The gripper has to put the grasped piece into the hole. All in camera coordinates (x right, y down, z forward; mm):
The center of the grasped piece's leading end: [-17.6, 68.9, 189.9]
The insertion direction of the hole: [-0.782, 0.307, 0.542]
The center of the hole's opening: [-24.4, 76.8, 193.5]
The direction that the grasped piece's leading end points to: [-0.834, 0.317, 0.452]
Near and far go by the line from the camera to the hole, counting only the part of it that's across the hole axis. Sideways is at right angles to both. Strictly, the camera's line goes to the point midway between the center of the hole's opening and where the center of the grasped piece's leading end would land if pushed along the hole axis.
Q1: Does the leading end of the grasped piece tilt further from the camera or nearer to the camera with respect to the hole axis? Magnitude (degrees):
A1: Nearer, 5.7°
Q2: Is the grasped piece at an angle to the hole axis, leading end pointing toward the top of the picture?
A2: No
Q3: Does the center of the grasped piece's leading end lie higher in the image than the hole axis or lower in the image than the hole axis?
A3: Higher
